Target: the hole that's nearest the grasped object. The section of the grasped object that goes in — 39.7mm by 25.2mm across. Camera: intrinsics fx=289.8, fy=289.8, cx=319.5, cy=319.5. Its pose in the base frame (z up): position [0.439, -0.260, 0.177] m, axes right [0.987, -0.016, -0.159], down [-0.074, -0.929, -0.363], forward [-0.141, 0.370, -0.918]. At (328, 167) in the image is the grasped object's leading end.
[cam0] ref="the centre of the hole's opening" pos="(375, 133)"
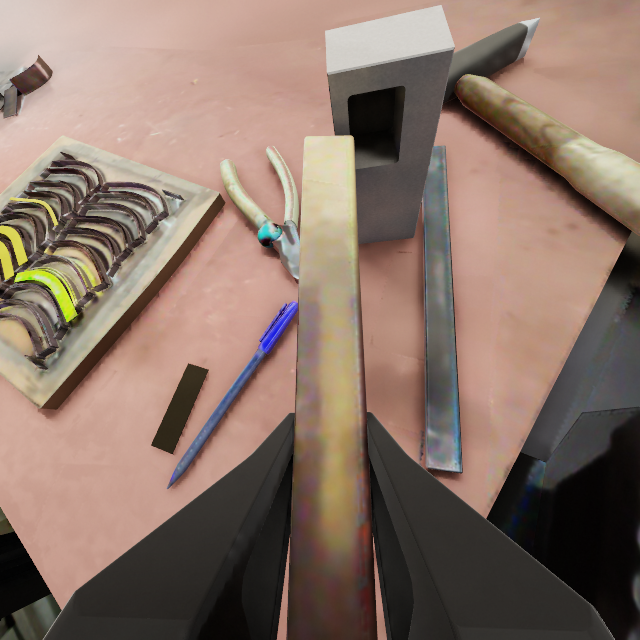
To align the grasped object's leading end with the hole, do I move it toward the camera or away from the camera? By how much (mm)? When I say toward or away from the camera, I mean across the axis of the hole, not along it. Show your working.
Leading end at (328, 167), hole at (375, 133)
Gap along the axis ≈ 10.1 mm
Pushed straight in, it lands at (328, 154)
Its miss has a component of 13.2 px away from the camera
Scale that way ≈ 1.67 px/mm
Offset = 13.2 / 1.67 = 7.9 mm
Answer: 7.9 mm toward
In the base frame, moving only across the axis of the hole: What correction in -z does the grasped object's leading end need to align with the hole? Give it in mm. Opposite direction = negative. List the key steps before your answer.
Move right ≈ 26.5 mm, along [1.00, 0.00, 0.01]
Move away from the camera ≈ -7.9 mm, along [0.01, 0.00, -1.00]
z: 26.5 × 0.01 + -7.9 × -1.0 = 8.2 mm
Answer: -8.2
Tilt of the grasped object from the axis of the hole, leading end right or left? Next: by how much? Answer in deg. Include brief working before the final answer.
Leading end at (328, 167)
50 mm back along its center line: (329, 243)
If it were straight, that would be at (331, 242)
The difference has a component of 2.6 px left
At about 2.01 px/mm, that's 2.6 / 2.01 = 1.3 mm
Its rear end leans asin(1.3 / 50) = 1° that way, so its leading end points right
Answer: 1° right
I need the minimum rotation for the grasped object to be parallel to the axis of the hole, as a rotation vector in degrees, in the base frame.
[-1, 0, 1]
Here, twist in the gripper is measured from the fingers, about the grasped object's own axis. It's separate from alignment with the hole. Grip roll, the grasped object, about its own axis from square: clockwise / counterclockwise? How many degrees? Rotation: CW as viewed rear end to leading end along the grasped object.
2° clockwise
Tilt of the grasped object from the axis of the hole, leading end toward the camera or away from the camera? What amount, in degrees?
1° toward
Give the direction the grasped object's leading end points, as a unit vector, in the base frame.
[0.03, 1.00, 0.02]
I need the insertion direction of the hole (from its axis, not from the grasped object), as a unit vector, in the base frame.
[0.00, 1.00, 0.00]
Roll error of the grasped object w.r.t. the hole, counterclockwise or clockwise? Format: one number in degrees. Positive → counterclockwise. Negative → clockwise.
-8
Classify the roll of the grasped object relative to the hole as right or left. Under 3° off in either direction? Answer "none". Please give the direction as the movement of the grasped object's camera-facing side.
Right
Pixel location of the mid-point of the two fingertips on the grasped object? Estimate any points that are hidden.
(330, 425)
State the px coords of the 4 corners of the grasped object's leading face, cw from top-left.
(304, 134), (354, 133), (348, 193), (308, 194)
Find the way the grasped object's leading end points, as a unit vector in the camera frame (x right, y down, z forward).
[0.01, -0.94, 0.35]
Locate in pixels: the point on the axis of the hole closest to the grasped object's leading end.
(377, 146)
